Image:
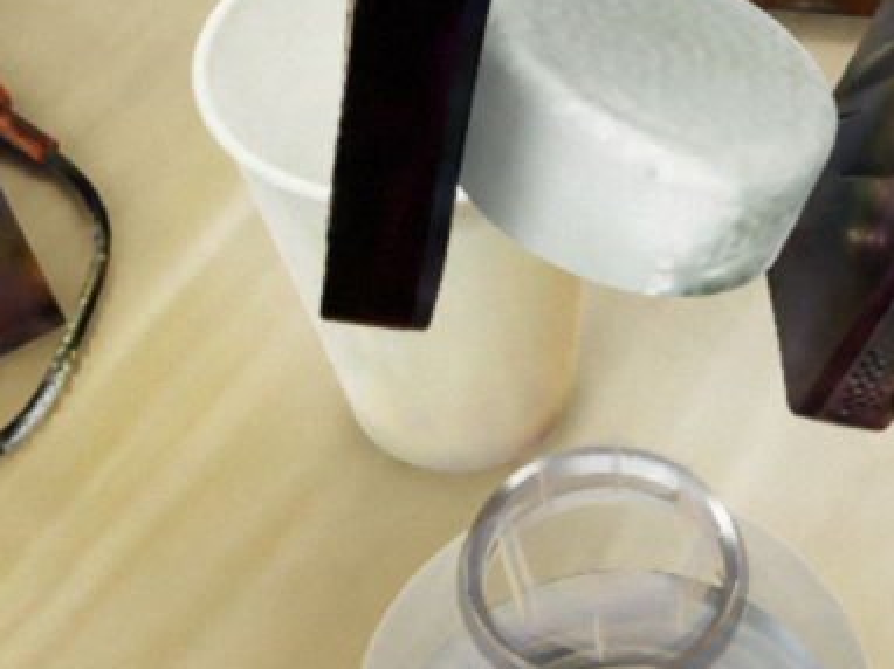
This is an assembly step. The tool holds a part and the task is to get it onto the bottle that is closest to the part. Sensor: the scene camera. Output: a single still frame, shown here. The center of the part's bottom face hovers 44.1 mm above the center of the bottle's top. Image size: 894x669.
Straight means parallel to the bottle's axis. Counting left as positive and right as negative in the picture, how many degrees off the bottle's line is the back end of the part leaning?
-18.2°

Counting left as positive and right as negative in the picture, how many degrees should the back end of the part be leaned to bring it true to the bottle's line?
18.2°

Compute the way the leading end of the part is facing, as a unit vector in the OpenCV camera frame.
[-0.32, 0.66, 0.68]

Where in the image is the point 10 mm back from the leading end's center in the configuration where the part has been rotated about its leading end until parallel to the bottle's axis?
(614,66)

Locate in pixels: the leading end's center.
(618,175)

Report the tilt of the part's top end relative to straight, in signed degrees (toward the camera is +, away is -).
-8.8°

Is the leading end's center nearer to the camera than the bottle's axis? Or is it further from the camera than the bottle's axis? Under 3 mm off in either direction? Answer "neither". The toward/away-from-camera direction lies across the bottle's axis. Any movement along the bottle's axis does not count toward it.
neither

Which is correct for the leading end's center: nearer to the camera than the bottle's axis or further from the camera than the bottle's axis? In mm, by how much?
Further, 1.1 mm

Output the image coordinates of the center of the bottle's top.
(607,524)

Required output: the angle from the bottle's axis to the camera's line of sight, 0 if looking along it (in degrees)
33.4 degrees

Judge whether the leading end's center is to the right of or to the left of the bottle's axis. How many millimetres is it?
Right, 2.3 mm

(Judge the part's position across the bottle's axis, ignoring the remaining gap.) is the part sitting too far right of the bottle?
yes

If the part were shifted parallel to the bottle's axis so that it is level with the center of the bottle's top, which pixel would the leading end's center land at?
(631,513)
